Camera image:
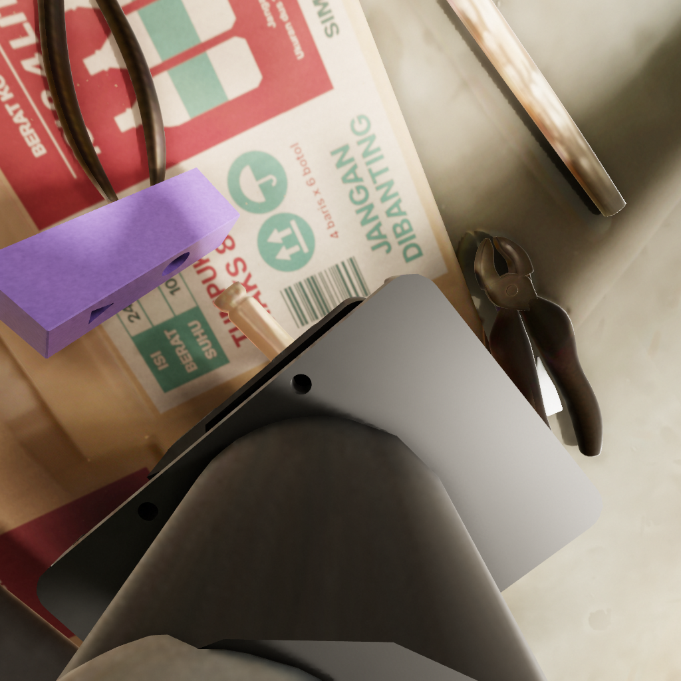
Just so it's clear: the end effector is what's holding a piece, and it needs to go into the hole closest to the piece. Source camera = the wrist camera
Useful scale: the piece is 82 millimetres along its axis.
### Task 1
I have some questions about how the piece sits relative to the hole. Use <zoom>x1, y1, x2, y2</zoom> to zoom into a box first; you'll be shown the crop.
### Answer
<zoom>80, 190, 290, 400</zoom>
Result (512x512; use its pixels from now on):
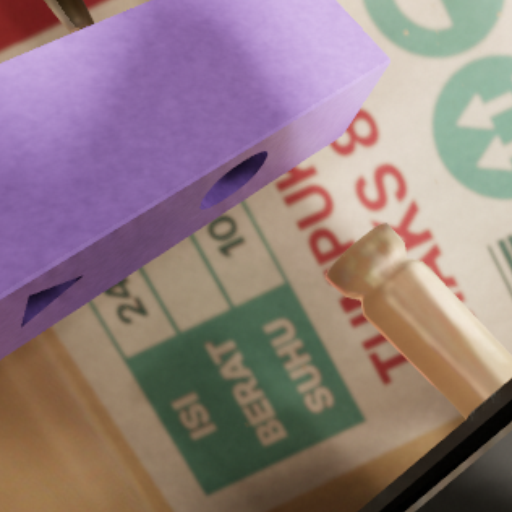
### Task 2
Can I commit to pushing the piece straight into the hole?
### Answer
Not yet. Move the piece 7 mm to the left and 6 mm away from the viewer. Then slide it straight in.
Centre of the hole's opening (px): [234, 180]
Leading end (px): [354, 248]
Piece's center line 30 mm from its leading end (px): [469, 367]
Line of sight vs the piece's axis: 84 deg
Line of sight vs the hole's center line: 77 deg
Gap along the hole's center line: 24 mm
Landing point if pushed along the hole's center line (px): [257, 149]
